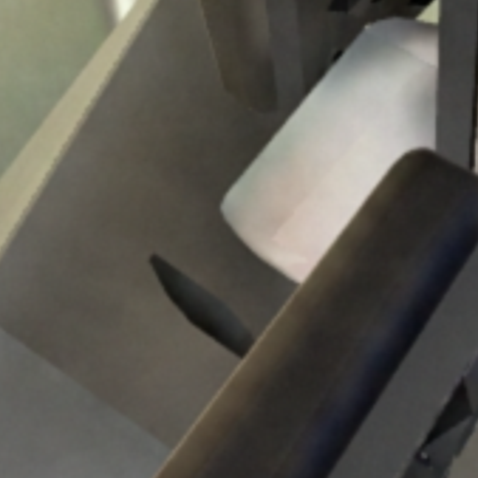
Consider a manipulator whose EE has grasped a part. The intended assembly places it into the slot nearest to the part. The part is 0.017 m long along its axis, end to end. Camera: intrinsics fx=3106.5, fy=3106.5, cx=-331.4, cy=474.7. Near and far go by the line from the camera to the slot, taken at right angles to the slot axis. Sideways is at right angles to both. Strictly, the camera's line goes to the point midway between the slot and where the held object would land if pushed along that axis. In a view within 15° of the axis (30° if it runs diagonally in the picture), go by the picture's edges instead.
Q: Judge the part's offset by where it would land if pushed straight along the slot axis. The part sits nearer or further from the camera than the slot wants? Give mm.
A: Further, 1.7 mm.
